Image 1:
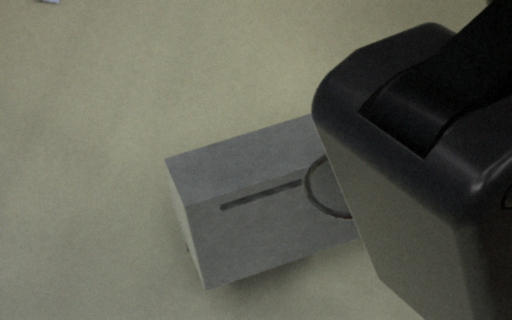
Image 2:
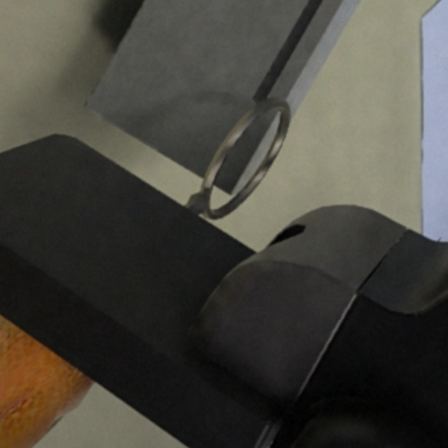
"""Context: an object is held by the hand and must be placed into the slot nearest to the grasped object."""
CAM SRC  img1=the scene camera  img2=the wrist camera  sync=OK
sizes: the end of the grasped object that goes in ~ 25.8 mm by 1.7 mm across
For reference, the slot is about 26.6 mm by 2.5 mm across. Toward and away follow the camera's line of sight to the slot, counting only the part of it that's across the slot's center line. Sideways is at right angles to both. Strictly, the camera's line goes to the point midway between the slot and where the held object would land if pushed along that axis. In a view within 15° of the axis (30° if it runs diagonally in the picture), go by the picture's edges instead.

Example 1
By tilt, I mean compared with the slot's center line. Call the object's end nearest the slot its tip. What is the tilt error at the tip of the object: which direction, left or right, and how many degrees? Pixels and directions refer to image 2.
Right, 21°
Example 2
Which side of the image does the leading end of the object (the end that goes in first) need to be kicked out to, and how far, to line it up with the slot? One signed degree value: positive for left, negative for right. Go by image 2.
21°
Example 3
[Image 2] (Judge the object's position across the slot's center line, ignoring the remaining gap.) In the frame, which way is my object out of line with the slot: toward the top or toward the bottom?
bottom
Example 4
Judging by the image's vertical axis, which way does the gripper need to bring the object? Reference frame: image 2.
Up
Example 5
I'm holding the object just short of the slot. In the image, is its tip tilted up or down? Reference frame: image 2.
Up
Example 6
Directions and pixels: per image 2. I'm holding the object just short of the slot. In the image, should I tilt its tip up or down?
Down
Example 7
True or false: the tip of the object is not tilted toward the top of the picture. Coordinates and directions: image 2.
False
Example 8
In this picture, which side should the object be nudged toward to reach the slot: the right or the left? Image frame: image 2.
It should be nudged toward the right.
